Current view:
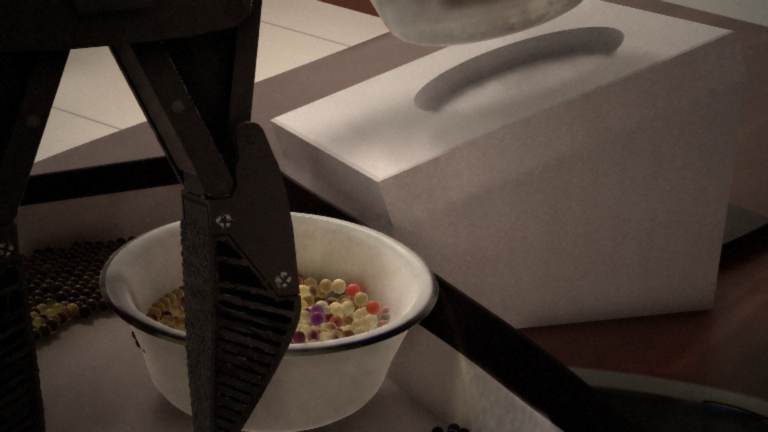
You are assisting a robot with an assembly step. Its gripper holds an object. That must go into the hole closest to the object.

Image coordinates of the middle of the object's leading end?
[498, 26]

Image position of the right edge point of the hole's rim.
[623, 33]

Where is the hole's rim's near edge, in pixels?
[526, 94]

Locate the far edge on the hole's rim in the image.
[509, 43]

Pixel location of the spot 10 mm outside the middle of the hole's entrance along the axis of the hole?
[510, 44]

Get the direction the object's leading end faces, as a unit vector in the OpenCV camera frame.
[0.25, 0.93, 0.26]

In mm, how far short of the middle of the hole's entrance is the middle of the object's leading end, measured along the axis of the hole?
21.1 mm

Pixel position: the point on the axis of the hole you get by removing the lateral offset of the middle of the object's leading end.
[501, 18]

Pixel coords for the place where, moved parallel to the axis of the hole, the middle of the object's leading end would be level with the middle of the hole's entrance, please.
[514, 76]

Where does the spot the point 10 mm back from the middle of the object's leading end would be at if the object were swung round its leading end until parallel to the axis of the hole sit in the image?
[490, 2]

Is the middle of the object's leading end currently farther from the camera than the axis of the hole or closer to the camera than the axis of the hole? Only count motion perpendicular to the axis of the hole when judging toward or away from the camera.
Closer

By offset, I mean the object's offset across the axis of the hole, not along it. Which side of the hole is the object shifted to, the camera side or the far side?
The camera side, 12.3 mm.

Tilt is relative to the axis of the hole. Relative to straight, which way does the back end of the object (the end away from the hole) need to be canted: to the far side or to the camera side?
Camera side

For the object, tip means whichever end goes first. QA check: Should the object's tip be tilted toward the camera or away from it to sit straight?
The tip should be tilted 2° away from the camera.

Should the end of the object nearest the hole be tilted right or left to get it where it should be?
right
